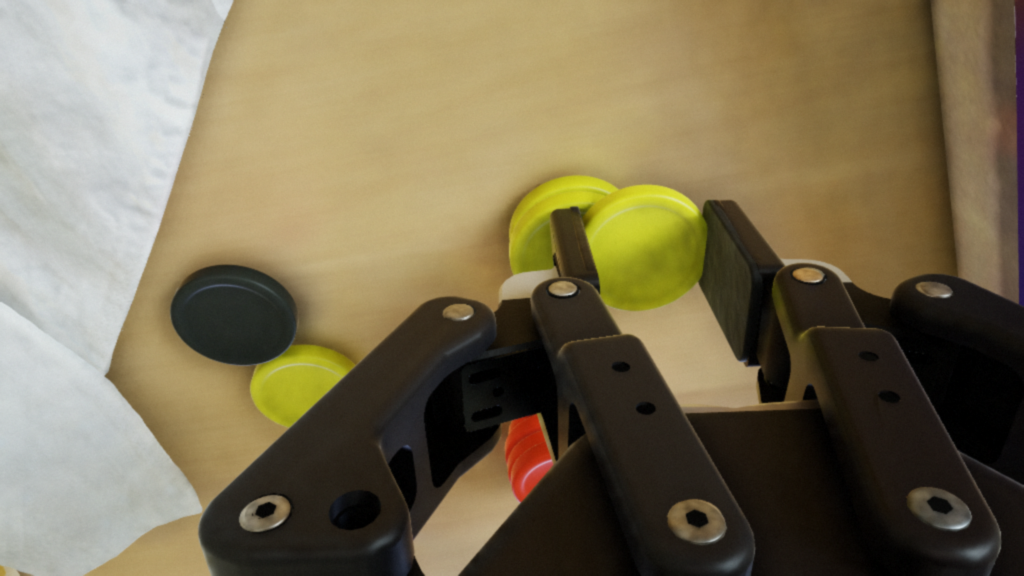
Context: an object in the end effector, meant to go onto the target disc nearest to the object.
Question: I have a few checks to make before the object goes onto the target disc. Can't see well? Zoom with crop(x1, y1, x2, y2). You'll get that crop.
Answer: crop(470, 0, 880, 410)
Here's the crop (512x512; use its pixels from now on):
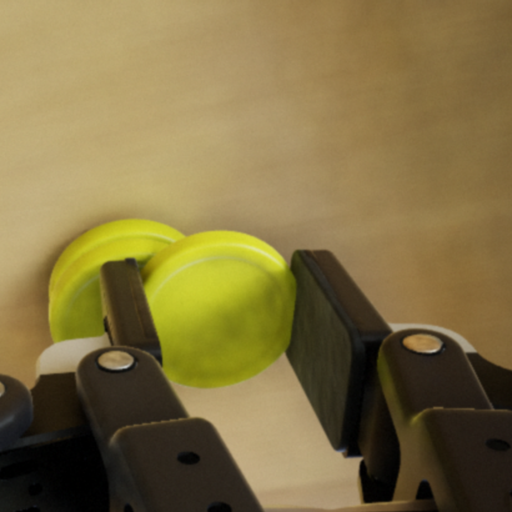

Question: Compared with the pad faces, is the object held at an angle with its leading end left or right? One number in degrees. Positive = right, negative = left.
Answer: -0.1

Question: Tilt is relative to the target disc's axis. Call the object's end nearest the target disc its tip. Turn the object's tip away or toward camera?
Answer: toward

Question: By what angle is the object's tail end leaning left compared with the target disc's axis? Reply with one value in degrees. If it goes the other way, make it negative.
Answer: 0.4

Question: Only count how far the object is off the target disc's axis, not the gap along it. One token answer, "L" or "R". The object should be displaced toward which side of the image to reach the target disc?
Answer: L

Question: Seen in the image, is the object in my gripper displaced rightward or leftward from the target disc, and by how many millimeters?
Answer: Rightward, 15 mm

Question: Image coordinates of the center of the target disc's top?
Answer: (132, 322)

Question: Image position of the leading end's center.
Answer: (210, 305)

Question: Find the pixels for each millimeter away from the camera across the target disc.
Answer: 4.1

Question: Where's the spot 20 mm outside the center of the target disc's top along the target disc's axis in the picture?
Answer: (146, 390)

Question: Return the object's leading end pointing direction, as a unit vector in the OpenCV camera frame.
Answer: [-0.02, -0.55, 0.84]

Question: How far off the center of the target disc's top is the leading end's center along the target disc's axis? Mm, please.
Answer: 2 mm

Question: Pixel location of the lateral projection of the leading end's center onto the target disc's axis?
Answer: (133, 328)

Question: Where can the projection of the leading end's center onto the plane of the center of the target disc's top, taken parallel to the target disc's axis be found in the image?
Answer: (208, 299)

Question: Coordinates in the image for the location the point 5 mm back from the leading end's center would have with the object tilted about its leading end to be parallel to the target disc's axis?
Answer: (215, 321)
